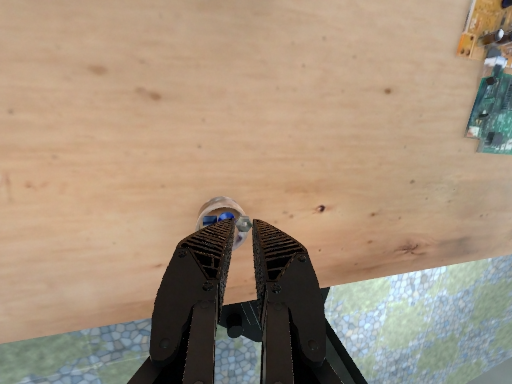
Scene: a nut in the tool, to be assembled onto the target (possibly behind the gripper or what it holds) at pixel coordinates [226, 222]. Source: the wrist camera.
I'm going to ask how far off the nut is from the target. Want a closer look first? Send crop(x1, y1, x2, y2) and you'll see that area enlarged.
crop(200, 180, 300, 280)
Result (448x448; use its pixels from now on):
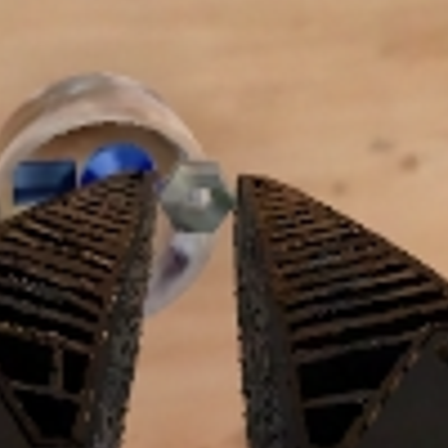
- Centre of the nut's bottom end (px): [197, 189]
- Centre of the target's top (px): [120, 189]
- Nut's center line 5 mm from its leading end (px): [196, 203]
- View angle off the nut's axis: 27°
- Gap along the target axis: 20 mm
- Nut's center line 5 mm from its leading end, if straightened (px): [201, 201]
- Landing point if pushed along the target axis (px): [179, 147]
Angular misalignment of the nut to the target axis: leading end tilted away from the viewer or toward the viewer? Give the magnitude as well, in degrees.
Unclear from this view: probably between 32° toward and 6° away. A closer look or another angle would help.
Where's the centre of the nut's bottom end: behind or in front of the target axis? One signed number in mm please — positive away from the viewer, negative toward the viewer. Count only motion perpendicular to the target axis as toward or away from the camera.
-4
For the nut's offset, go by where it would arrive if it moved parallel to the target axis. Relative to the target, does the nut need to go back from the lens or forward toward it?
Back from the lens, 4 mm.
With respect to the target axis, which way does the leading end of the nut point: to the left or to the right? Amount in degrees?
Unclear from this view: somewhere between 6° left and 33° right. A closer look or another angle would help.
